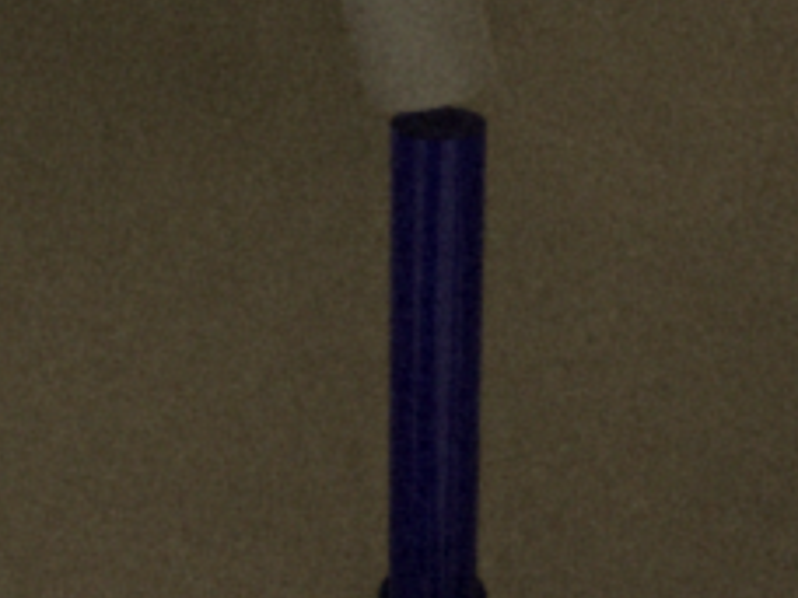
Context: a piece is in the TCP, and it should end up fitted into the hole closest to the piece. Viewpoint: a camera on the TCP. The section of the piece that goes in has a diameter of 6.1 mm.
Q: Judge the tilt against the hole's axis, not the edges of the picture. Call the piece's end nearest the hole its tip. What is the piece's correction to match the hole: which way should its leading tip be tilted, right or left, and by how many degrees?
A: Left, 14 degrees

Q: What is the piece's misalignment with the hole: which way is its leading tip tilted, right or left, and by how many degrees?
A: Right, 14 degrees

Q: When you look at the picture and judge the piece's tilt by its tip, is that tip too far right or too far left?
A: The tip is too far right.

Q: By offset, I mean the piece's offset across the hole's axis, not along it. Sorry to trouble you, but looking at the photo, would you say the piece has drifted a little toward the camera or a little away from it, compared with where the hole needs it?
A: toward
